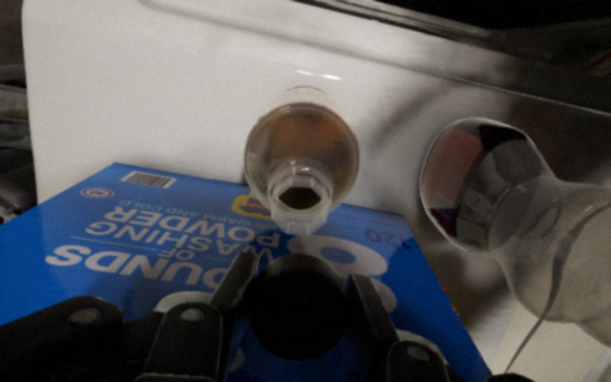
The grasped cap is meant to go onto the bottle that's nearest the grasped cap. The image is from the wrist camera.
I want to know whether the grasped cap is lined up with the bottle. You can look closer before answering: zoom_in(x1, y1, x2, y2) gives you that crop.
zoom_in(190, 152, 420, 382)
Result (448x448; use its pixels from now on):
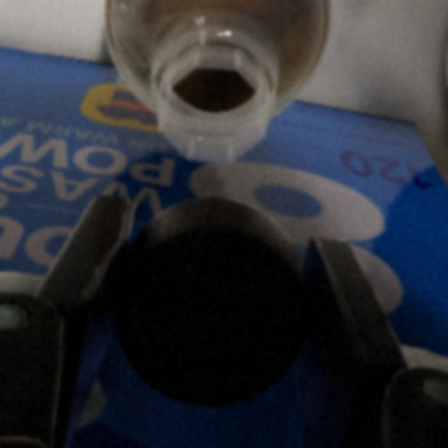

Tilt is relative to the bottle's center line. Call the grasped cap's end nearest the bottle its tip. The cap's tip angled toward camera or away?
away

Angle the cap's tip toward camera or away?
toward

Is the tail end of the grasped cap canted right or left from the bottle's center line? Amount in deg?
Right, 1 degree

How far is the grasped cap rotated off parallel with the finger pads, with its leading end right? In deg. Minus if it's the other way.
-1

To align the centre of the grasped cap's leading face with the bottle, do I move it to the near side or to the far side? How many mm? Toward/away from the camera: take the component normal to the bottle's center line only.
Near side, 14 mm

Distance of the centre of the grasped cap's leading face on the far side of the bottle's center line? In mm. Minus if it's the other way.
14

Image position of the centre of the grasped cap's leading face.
(212, 281)

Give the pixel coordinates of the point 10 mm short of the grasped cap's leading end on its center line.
(212, 312)

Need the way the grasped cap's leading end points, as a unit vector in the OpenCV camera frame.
[-0.01, -0.17, 0.99]

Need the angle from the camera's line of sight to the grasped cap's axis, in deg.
27 degrees

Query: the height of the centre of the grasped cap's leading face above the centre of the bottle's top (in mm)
36 mm

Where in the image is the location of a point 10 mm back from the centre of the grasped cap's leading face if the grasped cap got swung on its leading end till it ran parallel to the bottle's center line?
(210, 324)

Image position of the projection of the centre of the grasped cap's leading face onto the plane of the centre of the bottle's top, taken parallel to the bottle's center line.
(216, 173)
